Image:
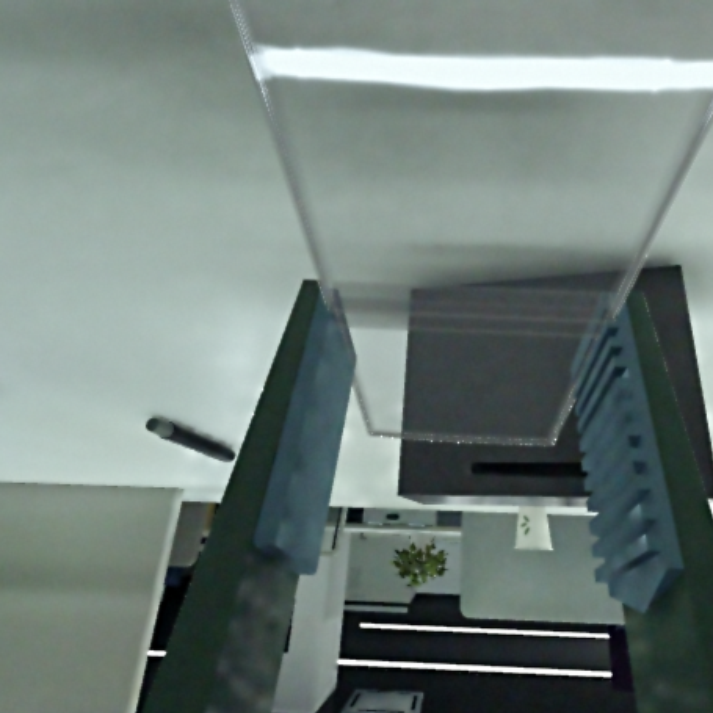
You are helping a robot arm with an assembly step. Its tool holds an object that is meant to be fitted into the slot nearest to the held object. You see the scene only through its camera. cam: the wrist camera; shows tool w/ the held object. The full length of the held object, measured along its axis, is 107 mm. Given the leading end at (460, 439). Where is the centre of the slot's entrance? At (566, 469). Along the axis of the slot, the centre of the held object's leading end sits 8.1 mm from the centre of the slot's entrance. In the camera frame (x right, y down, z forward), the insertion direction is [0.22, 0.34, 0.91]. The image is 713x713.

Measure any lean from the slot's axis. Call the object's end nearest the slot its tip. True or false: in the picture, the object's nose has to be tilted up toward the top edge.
True
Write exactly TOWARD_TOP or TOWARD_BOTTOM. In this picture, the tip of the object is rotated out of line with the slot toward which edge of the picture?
TOWARD_BOTTOM
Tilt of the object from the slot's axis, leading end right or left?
Left
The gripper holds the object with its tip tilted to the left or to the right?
The tip is tilted to the left.
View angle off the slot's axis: 9°
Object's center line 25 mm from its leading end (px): (463, 396)
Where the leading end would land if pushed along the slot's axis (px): (465, 445)
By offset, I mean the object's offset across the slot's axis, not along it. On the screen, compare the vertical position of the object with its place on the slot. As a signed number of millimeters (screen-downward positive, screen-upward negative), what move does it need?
+7.9 mm
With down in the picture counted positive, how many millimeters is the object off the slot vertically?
-7.9 mm
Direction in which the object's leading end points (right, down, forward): [0.01, 0.52, 0.86]
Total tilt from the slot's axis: 16°
